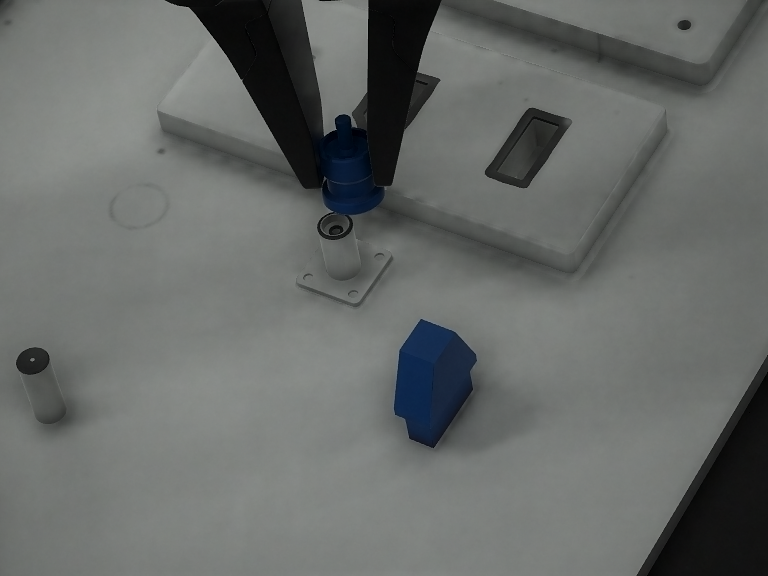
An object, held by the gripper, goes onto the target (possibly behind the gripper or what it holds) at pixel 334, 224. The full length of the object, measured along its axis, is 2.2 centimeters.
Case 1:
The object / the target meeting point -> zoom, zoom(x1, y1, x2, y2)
zoom(240, 80, 440, 280)
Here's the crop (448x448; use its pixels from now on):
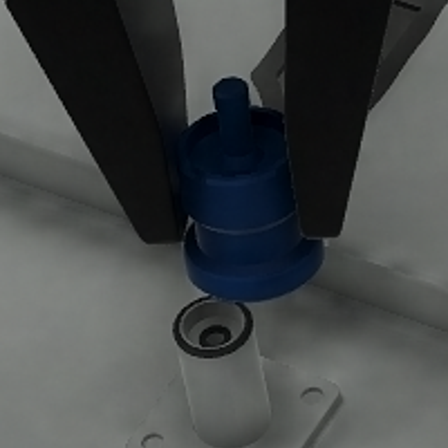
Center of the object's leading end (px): (255, 261)
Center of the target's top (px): (212, 323)
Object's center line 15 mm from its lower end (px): (237, 144)
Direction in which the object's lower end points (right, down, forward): [0.12, 0.77, 0.63]
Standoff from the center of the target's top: 10.1 mm
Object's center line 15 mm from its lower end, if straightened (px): (235, 164)
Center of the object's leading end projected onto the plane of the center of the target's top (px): (268, 326)

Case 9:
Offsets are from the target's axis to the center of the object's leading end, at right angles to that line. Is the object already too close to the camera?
Yes

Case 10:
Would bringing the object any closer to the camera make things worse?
Yes

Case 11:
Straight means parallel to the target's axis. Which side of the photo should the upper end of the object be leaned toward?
The left.

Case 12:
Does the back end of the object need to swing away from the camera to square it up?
No

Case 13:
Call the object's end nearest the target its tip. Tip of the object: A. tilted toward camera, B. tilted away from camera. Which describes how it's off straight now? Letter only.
A
